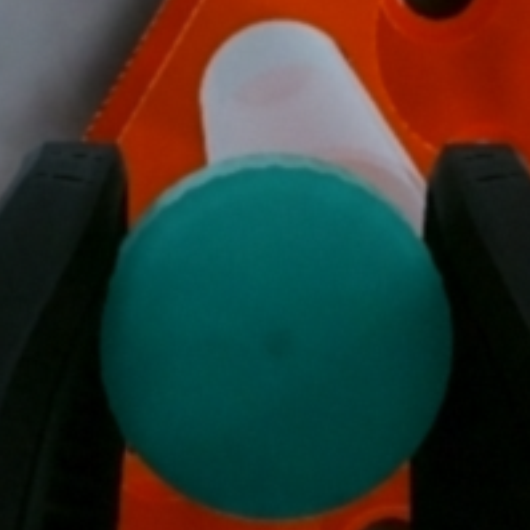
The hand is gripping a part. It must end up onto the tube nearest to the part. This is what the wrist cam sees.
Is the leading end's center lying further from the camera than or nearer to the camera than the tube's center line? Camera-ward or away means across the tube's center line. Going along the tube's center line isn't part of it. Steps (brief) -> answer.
Leading end at (272, 322), tube at (337, 261)
Gap along the axis ≈ 16.3 mm
Pushed straight on, it lands at (257, 251)
Its miss has a component of 32.7 px nearer to the camera
Scale that way ≈ 13.45 px/mm
Offset = 32.7 / 13.45 = 2.4 mm
Final answer: nearer
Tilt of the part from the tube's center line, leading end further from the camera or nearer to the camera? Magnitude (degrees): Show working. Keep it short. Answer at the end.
If it were straight, the part would be seen about 18° from end-on
It's seen about 7° from end-on
Its tail end leans 18 - 7 = 11° nearer to the camera, so its leading end points further from the camera
Final answer: 11° further
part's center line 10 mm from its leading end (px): (277, 343)
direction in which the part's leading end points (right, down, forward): [-0.08, 0.05, 1.00]
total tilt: 11°
